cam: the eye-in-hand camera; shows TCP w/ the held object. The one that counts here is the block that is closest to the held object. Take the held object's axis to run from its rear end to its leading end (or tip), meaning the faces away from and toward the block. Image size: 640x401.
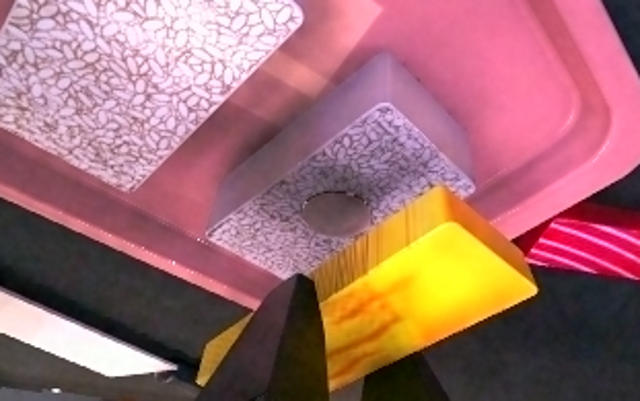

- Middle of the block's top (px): [333, 216]
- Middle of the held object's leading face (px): [346, 303]
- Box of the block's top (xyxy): [198, 98, 483, 291]
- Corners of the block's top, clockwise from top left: [198, 237], [385, 98], [483, 192], [300, 291]
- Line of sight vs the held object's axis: 55°
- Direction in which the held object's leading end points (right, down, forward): [0.00, -0.73, 0.68]
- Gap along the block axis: 30 mm
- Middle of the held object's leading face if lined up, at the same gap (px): [325, 314]
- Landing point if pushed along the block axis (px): [351, 203]

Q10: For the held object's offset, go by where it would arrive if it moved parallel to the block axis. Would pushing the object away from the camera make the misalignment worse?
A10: No

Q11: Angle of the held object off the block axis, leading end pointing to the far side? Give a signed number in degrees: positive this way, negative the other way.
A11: 5

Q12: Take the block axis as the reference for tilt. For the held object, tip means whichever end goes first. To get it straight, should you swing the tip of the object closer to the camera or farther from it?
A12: closer

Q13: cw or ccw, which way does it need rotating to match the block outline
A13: cw
